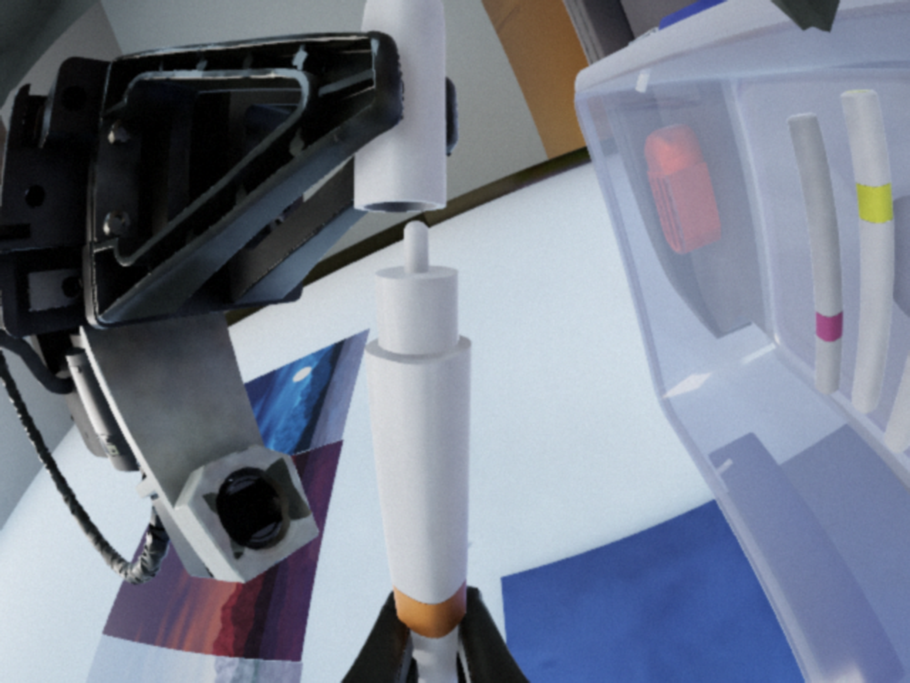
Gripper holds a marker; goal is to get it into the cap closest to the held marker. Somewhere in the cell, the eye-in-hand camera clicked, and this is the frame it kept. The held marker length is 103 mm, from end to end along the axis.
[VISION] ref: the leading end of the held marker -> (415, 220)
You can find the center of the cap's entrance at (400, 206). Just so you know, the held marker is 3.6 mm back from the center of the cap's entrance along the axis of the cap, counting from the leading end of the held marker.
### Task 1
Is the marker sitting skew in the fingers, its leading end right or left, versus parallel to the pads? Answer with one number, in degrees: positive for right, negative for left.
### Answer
0
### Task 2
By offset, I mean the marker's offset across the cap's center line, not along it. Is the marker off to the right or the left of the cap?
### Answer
It's off to the right.
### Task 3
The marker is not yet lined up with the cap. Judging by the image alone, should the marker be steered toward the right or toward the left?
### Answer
Toward the left
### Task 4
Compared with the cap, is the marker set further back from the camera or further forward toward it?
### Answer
Further forward
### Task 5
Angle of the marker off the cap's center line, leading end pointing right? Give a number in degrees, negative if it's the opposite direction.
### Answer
-1
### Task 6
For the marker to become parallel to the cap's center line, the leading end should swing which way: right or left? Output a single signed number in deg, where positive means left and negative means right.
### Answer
-1
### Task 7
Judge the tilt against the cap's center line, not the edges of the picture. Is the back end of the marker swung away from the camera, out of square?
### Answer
Yes
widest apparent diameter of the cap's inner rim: 74 px
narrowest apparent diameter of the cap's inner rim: 10 px
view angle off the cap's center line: 82 degrees
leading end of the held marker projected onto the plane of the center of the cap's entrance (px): (415, 191)
